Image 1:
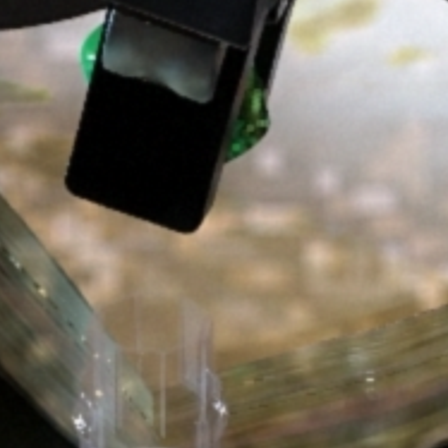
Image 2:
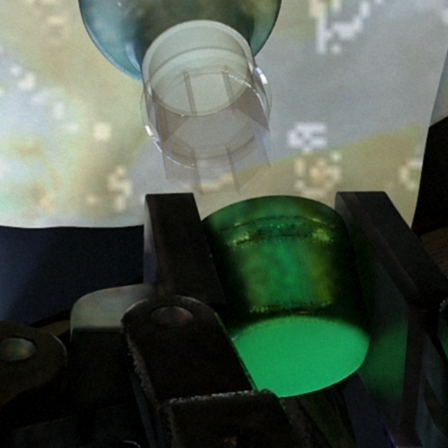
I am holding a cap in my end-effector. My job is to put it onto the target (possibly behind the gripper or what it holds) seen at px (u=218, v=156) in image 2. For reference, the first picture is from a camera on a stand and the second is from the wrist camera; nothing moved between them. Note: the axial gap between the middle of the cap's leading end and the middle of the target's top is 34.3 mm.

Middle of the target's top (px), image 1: (150, 322)
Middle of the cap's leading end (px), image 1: (192, 142)
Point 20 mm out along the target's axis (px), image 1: (149, 212)
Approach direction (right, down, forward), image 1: [-0.06, 0.85, 0.52]
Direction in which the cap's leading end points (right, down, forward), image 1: [0.21, 0.85, 0.49]
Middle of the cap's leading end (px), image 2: (264, 243)
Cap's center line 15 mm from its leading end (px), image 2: (281, 330)
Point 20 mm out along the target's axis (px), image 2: (234, 224)
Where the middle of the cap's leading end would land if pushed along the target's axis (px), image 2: (233, 121)
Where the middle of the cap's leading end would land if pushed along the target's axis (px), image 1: (192, 334)
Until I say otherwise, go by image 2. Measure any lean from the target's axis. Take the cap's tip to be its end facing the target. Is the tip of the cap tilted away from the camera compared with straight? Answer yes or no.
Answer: no
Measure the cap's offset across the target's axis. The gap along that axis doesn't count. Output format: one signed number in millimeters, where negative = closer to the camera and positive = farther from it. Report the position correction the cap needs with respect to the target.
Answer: 6.7
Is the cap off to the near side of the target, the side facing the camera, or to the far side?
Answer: near
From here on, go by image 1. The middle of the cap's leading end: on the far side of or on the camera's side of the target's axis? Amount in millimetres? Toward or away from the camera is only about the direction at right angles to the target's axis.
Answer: Camera's side, 4.1 mm
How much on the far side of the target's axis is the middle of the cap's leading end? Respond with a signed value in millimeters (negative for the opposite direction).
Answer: -4.1
